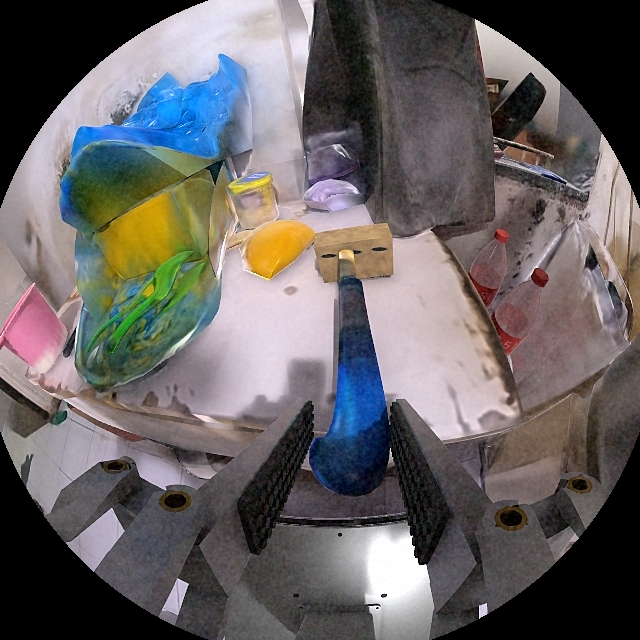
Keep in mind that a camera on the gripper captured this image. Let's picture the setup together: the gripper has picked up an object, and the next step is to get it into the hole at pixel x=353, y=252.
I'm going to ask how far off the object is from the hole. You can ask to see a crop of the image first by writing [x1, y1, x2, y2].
[300, 210, 400, 310]
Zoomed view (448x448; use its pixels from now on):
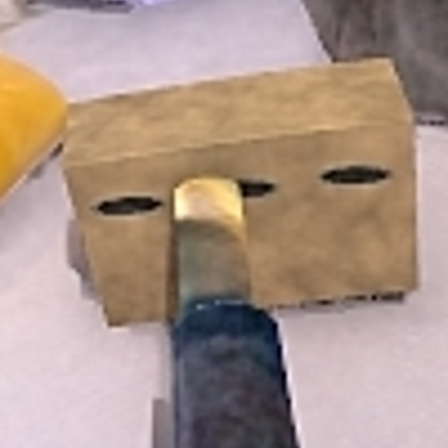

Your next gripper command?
Tilt the object's back end 3 degrees further from the camera, pivoting on its leading end. Shift the object 7.1 mm to the right and 5.1 mm further from the camera. Then slide it straight in.
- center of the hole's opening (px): (241, 189)
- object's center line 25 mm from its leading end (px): (212, 244)
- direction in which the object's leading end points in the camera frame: [0.04, -0.73, 0.68]
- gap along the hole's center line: 2.4 mm
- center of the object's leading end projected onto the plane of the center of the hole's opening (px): (205, 172)
